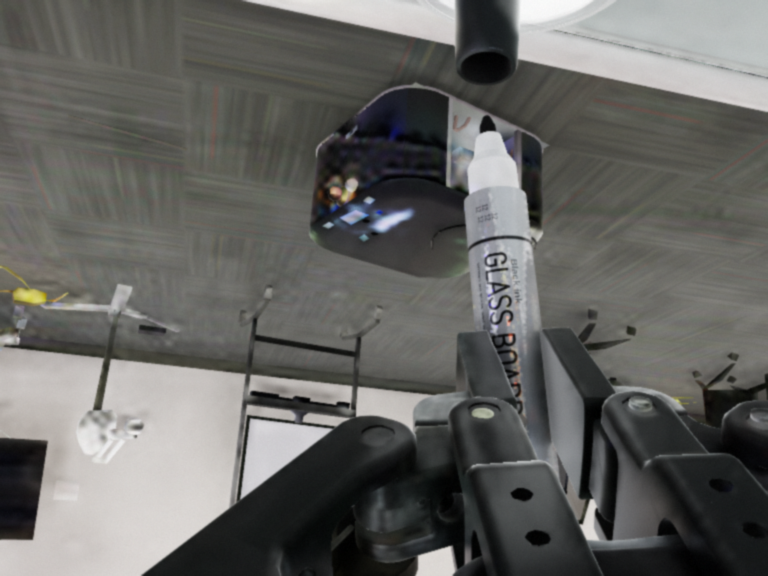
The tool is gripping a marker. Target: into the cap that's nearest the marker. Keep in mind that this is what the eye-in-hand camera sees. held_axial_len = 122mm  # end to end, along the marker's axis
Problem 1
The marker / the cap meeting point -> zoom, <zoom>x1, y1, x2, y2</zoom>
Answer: <zoom>360, 0, 600, 240</zoom>
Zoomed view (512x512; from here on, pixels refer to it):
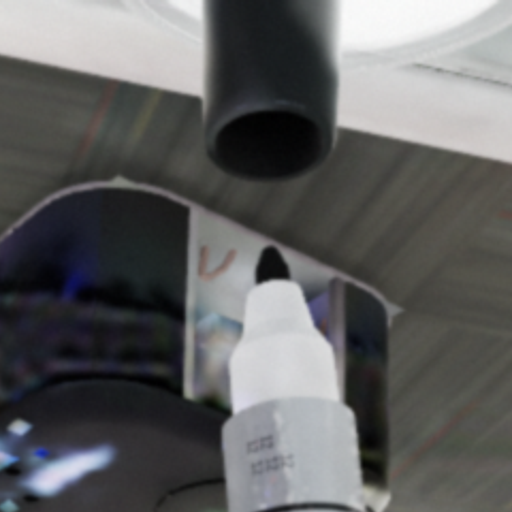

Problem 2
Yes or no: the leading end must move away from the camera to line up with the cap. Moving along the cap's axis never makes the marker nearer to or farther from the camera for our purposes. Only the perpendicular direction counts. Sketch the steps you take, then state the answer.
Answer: Leading end at (269,247), cap at (269,145)
Gap along the axis ≈ 11.6 mm
Pushed straight in, it lands at (270,168)
Its miss has a component of 23.4 px away from the camera
Scale that way ≈ 4.94 px/mm
Offset = 23.4 / 4.94 = 4.7 mm
So: no

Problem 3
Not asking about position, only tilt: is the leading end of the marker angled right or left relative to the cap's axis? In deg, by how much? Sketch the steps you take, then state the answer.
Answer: Leading end at (269,247)
30 mm back along its center line: (292,471)
If it were straight, that would be at (266,468)
The difference has a component of 26.5 px right
At about 8.64 px/mm, that's 26.5 / 8.64 = 3.1 mm
Its rear end leans asin(3.1 / 30) = 6° that way, so its leading end points left
So: 6° left

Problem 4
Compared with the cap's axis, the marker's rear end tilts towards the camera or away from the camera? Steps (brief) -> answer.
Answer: Leading end at (269,247)
30 mm back along its center line: (292,471)
If it were straight, that would be at (266,468)
The difference has a component of 3.8 px away from the camera
At about 3.66 px/mm, that's 3.8 / 3.66 = 1.0 mm
Its rear end leans asin(1.0 / 30) = 2° that way, so its leading end points towards the camera
So: away

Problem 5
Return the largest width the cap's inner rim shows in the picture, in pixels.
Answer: 110

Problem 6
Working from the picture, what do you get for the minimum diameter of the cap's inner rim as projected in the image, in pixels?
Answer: 67

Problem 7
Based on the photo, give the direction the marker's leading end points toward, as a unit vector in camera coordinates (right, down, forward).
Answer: [-0.05, -0.95, 0.32]

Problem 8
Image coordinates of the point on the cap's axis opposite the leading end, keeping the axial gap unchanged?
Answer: (268,225)
